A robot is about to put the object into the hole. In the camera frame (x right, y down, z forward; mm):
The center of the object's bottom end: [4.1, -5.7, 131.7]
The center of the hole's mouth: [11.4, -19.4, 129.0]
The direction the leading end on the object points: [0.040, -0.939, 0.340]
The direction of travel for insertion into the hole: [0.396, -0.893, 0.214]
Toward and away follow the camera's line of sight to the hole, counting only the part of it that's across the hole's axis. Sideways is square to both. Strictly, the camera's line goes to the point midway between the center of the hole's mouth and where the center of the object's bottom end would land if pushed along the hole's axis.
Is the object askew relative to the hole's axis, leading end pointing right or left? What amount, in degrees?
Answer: 20 degrees left
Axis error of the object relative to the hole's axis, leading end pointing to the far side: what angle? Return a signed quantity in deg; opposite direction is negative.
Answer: 9
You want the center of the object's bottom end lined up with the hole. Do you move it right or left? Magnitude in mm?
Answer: 1 mm right
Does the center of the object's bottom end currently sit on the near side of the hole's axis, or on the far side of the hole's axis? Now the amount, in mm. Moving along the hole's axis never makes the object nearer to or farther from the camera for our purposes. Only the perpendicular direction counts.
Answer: 6 mm to the far side
